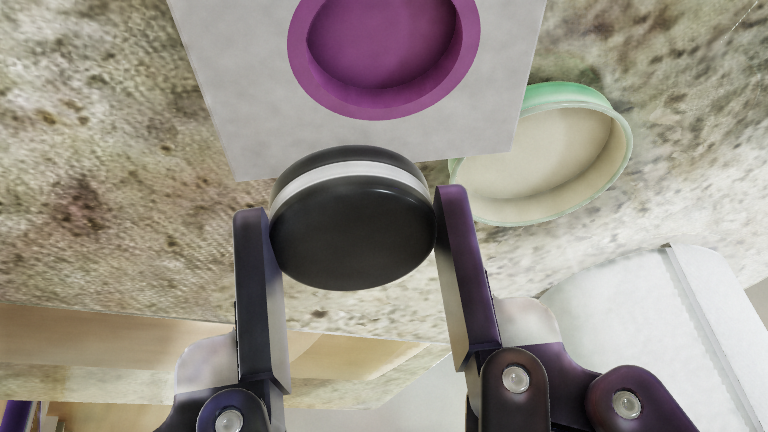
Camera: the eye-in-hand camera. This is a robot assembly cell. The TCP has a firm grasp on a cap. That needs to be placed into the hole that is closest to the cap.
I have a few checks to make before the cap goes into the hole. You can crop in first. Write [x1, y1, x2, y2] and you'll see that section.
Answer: [180, 0, 550, 370]
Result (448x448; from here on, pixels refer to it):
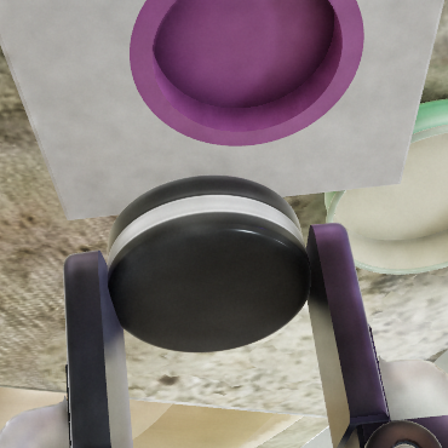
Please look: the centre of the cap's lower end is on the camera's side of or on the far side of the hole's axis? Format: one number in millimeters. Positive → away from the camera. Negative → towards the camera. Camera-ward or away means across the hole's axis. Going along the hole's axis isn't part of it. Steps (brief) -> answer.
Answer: Leading end at (205, 245), hole at (248, 59)
Gap along the axis ≈ 34.9 mm
Pushed straight in, it lands at (192, 131)
Its miss has a component of 63.0 px away from the camera
Scale that way ≈ 3.49 px/mm
Offset = 63.0 / 3.49 = 18.1 mm
Final answer: 18.1
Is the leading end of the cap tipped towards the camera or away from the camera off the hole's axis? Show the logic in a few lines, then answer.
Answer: Leading end at (205, 245)
10 mm back along its center line: (210, 282)
If it were straight, that would be at (209, 284)
The difference has a component of 1.8 px towards the camera
At about 2.89 px/mm, that's 1.8 / 2.89 = 0.6 mm
Its tail end leans asin(0.6 / 10) = 3° that way, so its leading end points away from the camera
Final answer: away
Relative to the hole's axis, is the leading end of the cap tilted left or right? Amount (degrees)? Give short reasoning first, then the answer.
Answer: Leading end at (205, 245)
10 mm back along its center line: (210, 282)
If it were straight, that would be at (209, 284)
The difference has a component of 0.6 px right
At about 5.04 px/mm, that's 0.6 / 5.04 = 0.1 mm
Its tail end leans asin(0.1 / 10) = 1° that way, so its leading end points left
Final answer: left, 1°
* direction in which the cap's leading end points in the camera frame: [-0.13, -0.76, 0.64]
